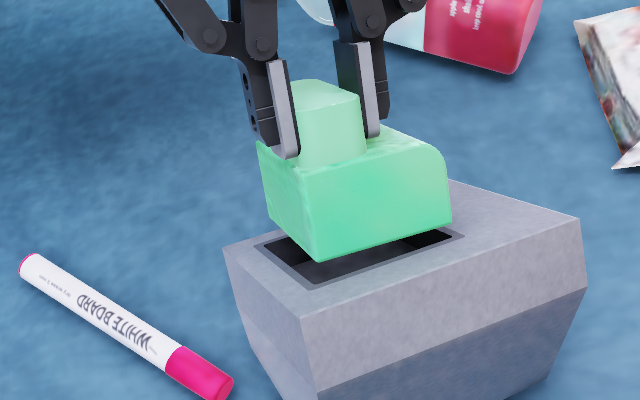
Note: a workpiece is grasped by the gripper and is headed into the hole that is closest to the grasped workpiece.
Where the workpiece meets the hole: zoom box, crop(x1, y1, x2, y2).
crop(200, 20, 540, 360)
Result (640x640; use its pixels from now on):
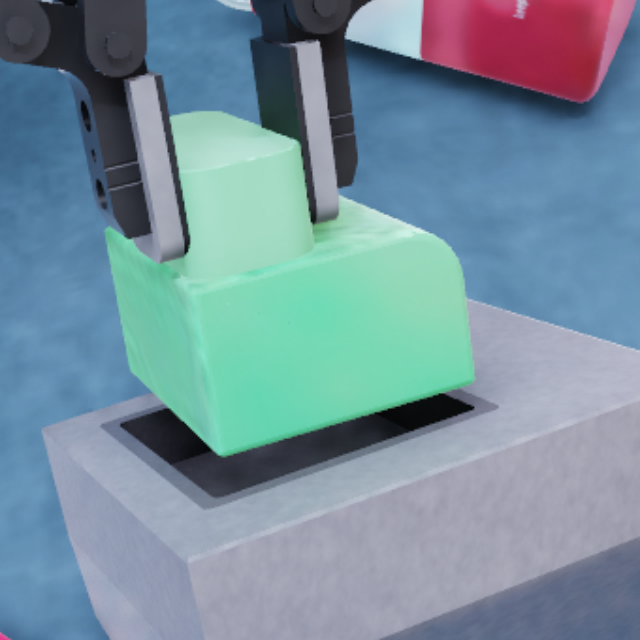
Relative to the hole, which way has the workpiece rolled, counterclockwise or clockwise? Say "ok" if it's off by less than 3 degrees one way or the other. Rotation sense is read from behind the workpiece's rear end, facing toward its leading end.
ok
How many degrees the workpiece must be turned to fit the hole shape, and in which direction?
2.0° counterclockwise
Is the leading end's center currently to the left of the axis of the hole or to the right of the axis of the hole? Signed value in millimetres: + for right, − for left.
+3.3
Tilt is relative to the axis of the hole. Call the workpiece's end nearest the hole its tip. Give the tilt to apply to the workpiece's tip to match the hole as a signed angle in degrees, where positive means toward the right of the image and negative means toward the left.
+3.0°
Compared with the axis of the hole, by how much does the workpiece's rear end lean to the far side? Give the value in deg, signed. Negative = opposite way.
-3.4
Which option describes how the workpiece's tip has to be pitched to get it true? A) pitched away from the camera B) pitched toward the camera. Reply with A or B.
B
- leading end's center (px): [293, 378]
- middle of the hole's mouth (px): [286, 416]
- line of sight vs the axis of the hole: 71.2 degrees
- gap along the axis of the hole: 9.5 mm
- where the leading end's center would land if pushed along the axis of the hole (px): [301, 417]
